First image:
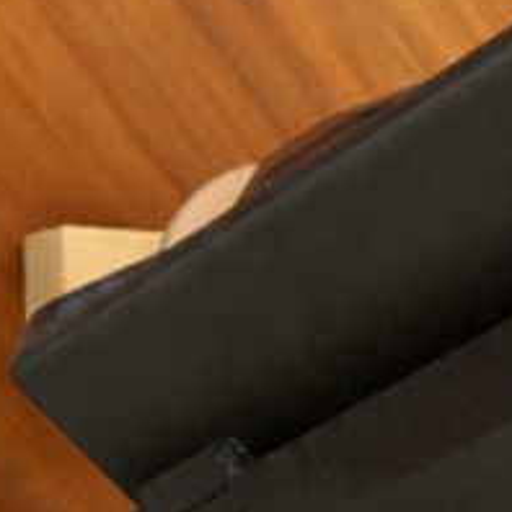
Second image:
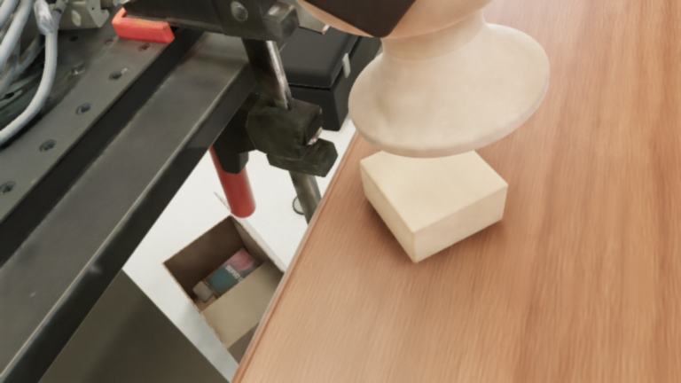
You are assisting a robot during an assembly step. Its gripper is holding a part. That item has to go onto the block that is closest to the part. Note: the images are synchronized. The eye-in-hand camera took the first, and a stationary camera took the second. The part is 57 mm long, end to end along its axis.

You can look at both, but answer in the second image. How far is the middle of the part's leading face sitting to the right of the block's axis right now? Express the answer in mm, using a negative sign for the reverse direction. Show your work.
Leading end at (444, 92), block at (430, 171)
Gap along the axis ≈ 29.7 mm
Pushed straight on, it lands at (442, 183)
Its miss has a component of 12.7 px to the right
Scale that way ≈ 3.86 px/mm
Offset = 12.7 / 3.86 = 3.3 mm
Answer: 3.3
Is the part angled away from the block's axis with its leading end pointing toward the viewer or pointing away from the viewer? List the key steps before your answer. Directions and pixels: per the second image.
Leading end at (444, 92)
20 mm back along its center line: (426, 7)
If it were straight, that would be at (446, 6)
The difference has a component of 2.1 px away from the viewer
At about 2.85 px/mm, that's 2.1 / 2.85 = 0.7 mm
Its rear end leans asin(0.7 / 20) = 2° that way, so its leading end points toward the viewer
Answer: toward
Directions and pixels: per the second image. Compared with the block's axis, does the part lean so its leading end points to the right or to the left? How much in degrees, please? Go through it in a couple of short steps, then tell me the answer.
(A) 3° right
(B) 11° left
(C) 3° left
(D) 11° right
Leading end at (444, 92)
20 mm back along its center line: (426, 7)
If it were straight, that would be at (446, 6)
The difference has a component of 20.6 px to the left
At about 5.5 px/mm, that's 20.6 / 5.5 = 3.7 mm
Its rear end leans asin(3.7 / 20) = 11° that way, so its leading end points to the right
Answer: D
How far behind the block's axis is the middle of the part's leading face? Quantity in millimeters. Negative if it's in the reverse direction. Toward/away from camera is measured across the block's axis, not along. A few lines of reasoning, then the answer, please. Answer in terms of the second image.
The second image: leading end at (444, 92), block at (430, 171)
The first image: leading end at (266, 293), block at (139, 311)
Let g be the gap along the axis, d the offset away from the second image's camera, and s the offset to the right in the second image
s ≈ 3.3 mm
In the second image it looks 16.8 mm out along the axis: 0.67 g + 0.74 d - 0.01 s = 16.8
In the first image it looks 20.2 mm out along the axis: 0.53 g - 0.63 d + 0.57 s = 20.2
Solving: g = 29.7 mm, d = -4.1 mm
Answer: -4.1
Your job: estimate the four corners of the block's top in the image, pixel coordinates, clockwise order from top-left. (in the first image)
(63, 223), (207, 234), (211, 392), (66, 394)
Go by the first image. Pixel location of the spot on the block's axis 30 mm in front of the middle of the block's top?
(240, 295)
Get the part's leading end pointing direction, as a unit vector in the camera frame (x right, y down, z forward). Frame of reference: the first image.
[-0.50, -0.07, 0.86]
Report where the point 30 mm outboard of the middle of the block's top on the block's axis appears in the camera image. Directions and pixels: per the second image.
(429, 80)
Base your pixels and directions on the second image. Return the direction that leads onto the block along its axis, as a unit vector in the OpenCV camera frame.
[0.14, 0.64, 0.75]
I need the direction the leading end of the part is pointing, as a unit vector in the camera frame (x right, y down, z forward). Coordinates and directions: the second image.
[0.32, 0.66, 0.68]
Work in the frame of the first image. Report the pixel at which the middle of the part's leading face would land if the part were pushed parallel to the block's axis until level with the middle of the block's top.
(165, 309)
